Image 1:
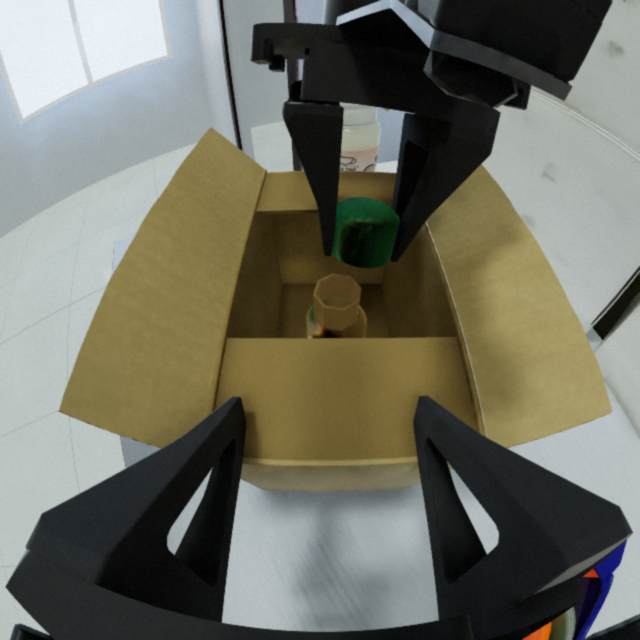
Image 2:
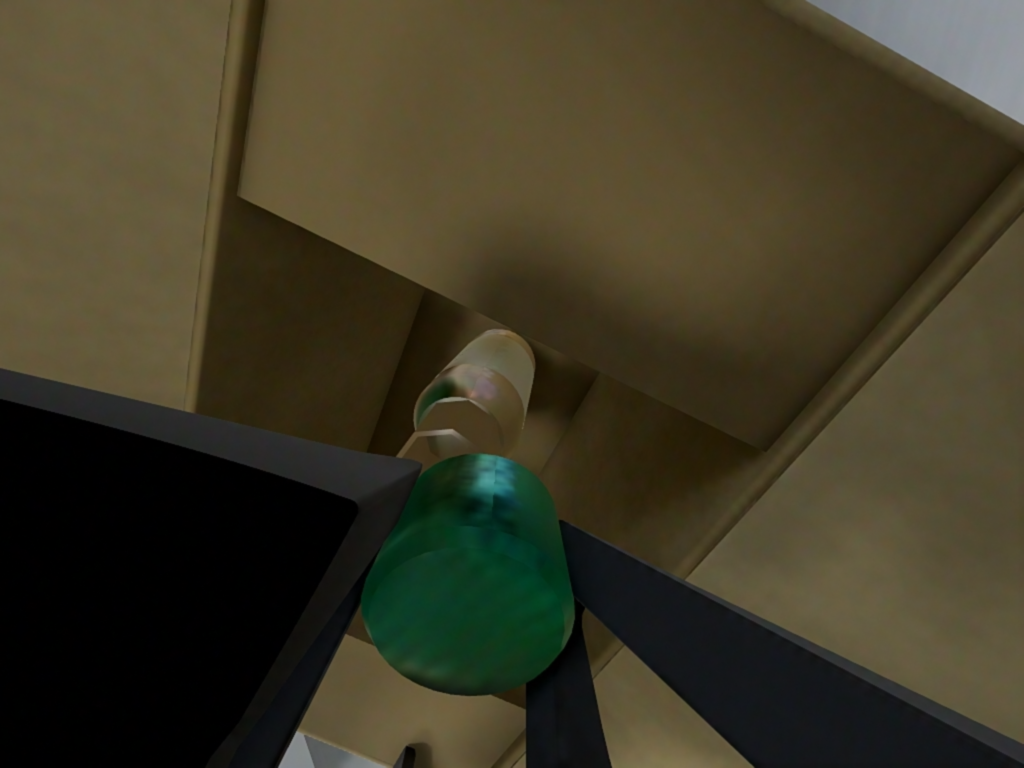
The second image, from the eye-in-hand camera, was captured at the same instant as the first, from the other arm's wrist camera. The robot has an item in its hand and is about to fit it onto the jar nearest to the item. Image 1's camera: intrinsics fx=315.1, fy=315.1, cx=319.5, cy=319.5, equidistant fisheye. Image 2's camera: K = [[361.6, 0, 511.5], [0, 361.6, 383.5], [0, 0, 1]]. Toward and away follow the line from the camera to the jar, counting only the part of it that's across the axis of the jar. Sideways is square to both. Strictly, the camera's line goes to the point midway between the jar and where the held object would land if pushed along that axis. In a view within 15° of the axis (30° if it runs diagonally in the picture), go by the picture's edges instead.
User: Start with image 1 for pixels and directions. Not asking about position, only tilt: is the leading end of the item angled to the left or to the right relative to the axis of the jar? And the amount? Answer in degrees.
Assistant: 4° left
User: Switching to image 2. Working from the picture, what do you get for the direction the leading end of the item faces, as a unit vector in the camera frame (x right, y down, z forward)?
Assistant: [-0.02, -0.29, 0.96]
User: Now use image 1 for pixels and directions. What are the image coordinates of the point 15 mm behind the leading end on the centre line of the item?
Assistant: (365, 224)
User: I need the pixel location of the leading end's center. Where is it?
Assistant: (360, 249)
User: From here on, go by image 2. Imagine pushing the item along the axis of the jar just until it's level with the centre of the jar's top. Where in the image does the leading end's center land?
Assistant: (496, 463)
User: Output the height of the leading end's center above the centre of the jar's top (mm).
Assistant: 22.2
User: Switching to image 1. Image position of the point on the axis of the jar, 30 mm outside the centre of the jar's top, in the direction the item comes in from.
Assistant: (339, 249)
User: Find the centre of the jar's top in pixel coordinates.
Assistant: (337, 290)
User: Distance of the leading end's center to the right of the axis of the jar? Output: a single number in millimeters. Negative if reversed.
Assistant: 10.4
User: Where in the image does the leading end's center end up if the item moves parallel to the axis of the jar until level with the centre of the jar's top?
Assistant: (357, 278)
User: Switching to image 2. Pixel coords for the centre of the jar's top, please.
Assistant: (443, 471)
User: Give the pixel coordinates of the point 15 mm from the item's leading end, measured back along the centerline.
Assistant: (474, 583)
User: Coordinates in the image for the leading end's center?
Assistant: (480, 523)
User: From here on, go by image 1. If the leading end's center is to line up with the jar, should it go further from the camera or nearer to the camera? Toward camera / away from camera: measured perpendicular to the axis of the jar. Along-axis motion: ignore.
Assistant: nearer
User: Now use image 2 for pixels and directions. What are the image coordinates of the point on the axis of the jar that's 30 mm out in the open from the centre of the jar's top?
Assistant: (398, 561)
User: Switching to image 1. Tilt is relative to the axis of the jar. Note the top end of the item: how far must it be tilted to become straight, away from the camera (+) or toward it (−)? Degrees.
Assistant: -7°
